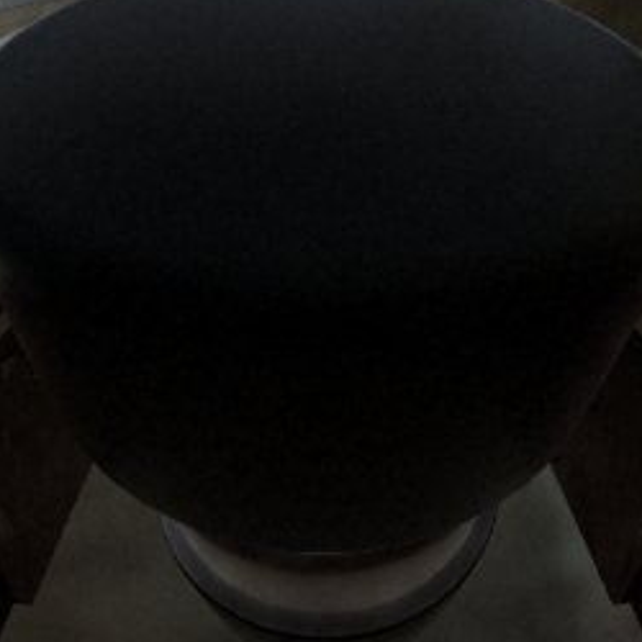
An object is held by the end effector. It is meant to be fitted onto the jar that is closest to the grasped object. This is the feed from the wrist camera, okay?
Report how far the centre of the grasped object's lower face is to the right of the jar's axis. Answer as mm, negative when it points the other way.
0.3
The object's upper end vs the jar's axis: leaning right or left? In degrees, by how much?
3.1 degrees right
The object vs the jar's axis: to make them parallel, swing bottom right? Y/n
yes
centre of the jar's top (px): (322, 382)
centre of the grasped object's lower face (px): (320, 278)
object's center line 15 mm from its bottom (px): (324, 130)
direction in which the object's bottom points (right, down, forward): [-0.02, 0.79, 0.61]
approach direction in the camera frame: [0.04, 0.78, 0.63]
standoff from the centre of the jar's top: 15.6 mm
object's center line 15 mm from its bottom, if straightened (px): (313, 132)
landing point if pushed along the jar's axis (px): (325, 379)
